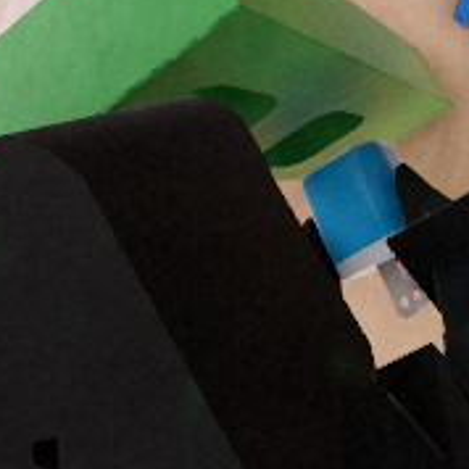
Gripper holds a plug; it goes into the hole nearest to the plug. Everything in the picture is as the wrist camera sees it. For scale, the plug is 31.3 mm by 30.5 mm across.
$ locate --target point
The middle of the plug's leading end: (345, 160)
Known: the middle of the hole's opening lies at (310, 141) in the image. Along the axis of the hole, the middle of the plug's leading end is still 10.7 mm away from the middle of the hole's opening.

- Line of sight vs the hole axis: 75 deg
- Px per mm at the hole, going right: 3.0
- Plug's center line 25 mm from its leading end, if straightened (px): (380, 229)
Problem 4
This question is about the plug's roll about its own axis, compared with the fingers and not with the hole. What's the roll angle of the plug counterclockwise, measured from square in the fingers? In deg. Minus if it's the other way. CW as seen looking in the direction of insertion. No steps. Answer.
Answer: 2
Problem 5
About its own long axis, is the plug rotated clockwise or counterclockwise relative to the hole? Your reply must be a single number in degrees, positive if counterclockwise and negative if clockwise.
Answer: -2
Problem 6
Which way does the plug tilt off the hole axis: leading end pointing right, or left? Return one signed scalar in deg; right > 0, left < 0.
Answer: 1
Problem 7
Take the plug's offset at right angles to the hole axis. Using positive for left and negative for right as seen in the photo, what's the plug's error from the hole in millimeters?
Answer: -8 mm
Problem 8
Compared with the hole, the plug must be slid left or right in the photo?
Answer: Left
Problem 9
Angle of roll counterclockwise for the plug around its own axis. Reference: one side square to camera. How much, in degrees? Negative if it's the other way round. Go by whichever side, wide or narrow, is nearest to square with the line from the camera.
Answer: 19
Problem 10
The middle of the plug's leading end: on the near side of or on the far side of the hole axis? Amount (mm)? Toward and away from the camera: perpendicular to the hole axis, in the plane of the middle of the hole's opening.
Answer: Can't tell exactly from this view: somewhere between 2 mm to the near side and 12 mm to the far side. A closer look or another angle would help.
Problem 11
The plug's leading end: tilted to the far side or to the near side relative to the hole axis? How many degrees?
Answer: 2 deg to the far side
